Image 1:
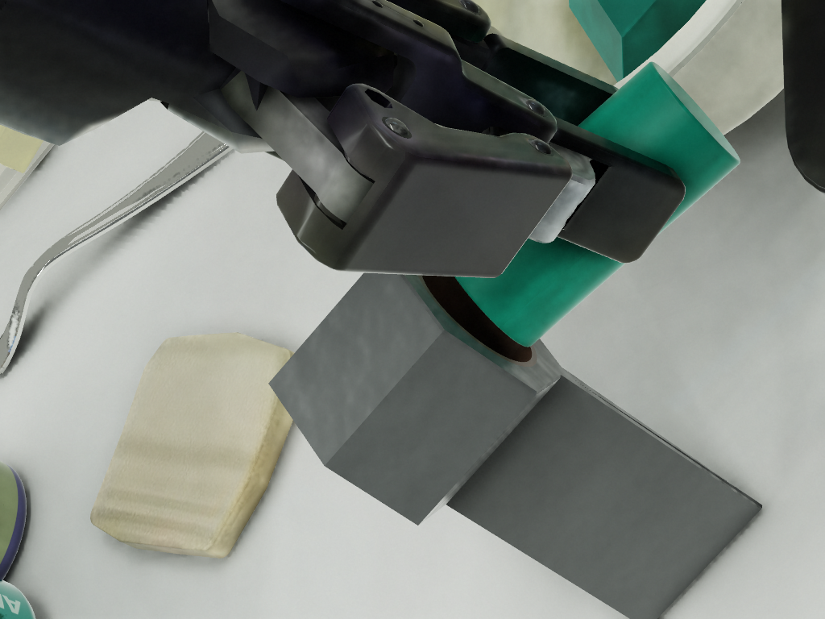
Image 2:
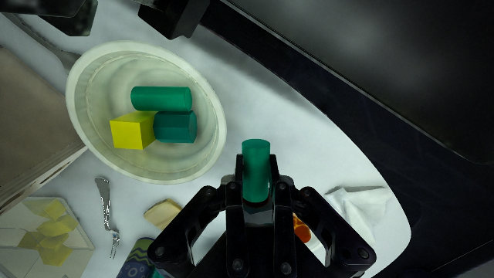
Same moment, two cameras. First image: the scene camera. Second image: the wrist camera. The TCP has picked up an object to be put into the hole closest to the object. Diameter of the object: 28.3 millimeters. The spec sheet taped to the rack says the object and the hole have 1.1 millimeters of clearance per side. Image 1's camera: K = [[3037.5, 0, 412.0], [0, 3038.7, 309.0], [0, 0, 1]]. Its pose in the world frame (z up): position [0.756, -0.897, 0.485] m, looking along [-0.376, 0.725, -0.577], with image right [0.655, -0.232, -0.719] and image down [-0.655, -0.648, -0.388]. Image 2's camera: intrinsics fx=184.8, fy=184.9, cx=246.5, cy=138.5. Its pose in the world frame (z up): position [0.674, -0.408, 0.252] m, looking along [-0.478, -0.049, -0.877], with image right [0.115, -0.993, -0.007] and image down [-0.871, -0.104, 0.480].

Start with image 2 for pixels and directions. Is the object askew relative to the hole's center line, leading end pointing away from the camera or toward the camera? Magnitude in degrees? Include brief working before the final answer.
Leading end at (255, 194)
50 mm back along its center line: (255, 152)
If it were straight, that would be at (256, 156)
The difference has a component of 4.6 px away from the camera
At about 0.56 px/mm, that's 4.6 / 0.56 = 8.2 mm
Its rear end leans asin(8.2 / 50) = 9° that way, so its leading end points toward the camera
Answer: 9 degrees toward
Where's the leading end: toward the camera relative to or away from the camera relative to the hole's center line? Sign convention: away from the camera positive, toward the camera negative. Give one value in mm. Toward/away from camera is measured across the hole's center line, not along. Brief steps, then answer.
Image 2: leading end at (255, 194), hole at (255, 196)
Image 1: leading end at (485, 297), hole at (476, 311)
Let g be the gap along the axis, d the offset away from image 2's camera, and s the offset to the right in image 2
s ≈ -0.3 mm
In image 2 it looks 2.1 mm out along the axis: 0.7 g + 0.72 d = 2.1
In image 1 it looks -0.7 mm across the axis (right is positive): 0.83 d + 0.56 s = -0.7
Solving: g = 3.7 mm, d = -0.6 mm
Answer: -0.6
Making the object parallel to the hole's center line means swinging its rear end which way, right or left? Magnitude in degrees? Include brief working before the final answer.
Leading end at (255, 194)
50 mm back along its center line: (255, 152)
If it were straight, that would be at (256, 156)
The difference has a component of 1.1 px left
At about 1.02 px/mm, that's 1.1 / 1.02 = 1.1 mm
Its rear end leans asin(1.1 / 50) = 1° that way, so its leading end points right
Answer: 1 degree right
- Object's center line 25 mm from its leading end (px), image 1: (573, 220)
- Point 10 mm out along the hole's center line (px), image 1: (506, 277)
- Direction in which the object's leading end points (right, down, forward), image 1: [-0.74, 0.65, 0.19]
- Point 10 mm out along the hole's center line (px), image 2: (255, 189)
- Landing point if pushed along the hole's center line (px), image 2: (254, 196)
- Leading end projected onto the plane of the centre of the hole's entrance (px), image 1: (474, 309)
